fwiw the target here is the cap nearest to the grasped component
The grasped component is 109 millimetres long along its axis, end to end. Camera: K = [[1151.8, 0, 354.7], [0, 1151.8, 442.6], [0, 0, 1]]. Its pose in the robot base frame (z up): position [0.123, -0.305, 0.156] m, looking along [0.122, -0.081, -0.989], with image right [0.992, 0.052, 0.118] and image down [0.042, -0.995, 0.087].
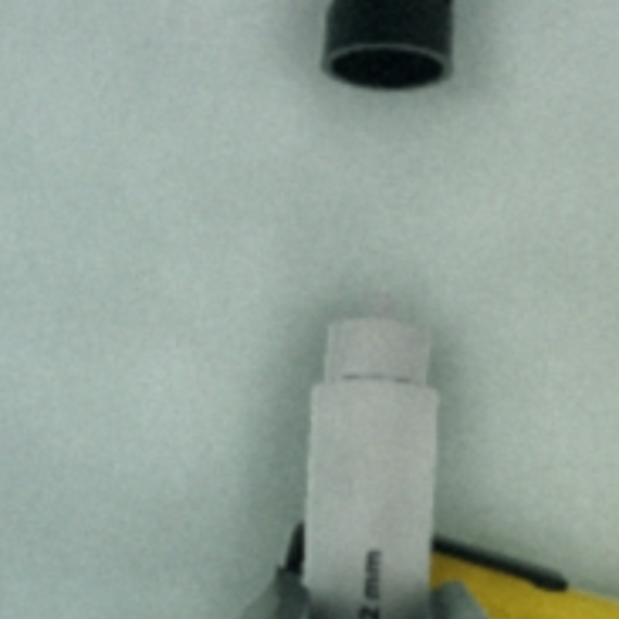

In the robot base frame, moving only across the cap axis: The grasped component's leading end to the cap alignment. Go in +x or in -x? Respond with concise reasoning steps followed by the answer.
Move right ≈ -0.5 mm, along [0.99, 0.01, 0.14]
Move away from the camera ≈ -4.6 mm, along [0.14, -0.11, -0.98]
x: -0.5 × 0.99 + -4.6 × 0.14 = -1.1 mm
Answer: -x
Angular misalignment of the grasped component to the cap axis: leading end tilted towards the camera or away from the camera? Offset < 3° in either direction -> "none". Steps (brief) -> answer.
If it were straight, the grasped component would be seen about 81° from end-on
It's seen about 75° from end-on
Its tail end leans 81 - 75 = 6° towards the camera, so its leading end points away from the camera
Answer: away
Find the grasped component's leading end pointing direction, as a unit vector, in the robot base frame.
[0.02, 0.98, -0.21]
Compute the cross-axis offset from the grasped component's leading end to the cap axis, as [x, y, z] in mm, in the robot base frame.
[-1.1, 0.5, 4.5]
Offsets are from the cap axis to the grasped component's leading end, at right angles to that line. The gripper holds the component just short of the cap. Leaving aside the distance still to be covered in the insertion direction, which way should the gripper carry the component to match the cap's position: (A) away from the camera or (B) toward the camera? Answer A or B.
B
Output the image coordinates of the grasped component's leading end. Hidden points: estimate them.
(382, 289)
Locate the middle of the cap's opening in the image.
(387, 68)
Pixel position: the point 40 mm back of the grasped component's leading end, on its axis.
(367, 607)
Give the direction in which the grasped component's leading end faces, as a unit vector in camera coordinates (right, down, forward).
[0.05, -0.99, 0.13]
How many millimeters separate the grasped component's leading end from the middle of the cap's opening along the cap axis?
26.7 mm
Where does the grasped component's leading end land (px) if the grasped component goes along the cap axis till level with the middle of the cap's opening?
(390, 81)
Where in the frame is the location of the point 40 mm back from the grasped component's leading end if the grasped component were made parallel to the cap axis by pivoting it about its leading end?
(370, 605)
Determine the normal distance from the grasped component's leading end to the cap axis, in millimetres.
4.6 mm
